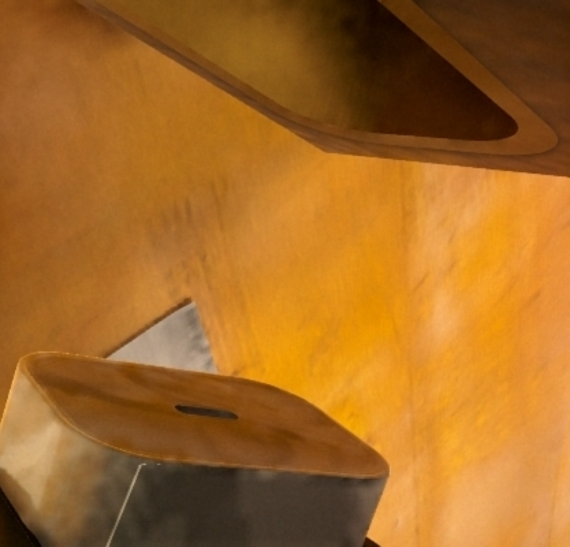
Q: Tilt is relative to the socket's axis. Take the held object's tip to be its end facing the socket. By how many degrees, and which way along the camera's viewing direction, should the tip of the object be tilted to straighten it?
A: 13.7° away from the camera
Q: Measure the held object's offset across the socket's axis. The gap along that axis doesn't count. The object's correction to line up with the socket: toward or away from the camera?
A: Toward
